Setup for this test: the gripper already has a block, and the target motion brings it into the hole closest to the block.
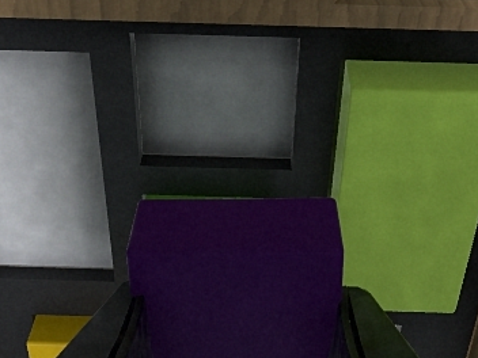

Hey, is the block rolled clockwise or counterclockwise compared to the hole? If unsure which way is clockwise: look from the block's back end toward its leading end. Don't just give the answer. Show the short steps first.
Across its leading end, its midline runs from (146,272) to (333,271)
Matched to the hole, that would run from (145,270) to (332,273)
So it's rolled about 2° counterclockwise
Final answer: Counterclockwise
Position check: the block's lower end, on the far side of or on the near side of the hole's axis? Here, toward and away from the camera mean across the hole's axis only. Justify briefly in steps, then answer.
Leading end at (239,272), hole at (215,105)
Gap along the axis ≈ 35.2 mm
Pushed straight in, it lands at (246,127)
Its miss has a component of 19.6 px to the far side
Scale that way ≈ 4.37 px/mm
Offset = 19.6 / 4.37 = 4.5 mm
Final answer: Far side
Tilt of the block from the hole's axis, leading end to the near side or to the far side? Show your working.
If it were straight, the block would be seen about 48° from end-on
It's seen about 43° from end-on
Its back end leans 48 - 43 = 5° to the near side, so its leading end points to the far side
Final answer: Far side
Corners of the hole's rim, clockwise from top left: (128,32), (300,37), (292,170), (139,166)
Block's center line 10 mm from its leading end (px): (237,325)
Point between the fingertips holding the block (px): (237,324)
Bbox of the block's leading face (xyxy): [137, 195, 336, 340]
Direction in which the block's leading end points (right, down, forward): [0.00, -0.44, 0.90]
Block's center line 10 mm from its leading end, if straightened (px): (236,329)
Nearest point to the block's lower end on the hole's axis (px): (199,247)
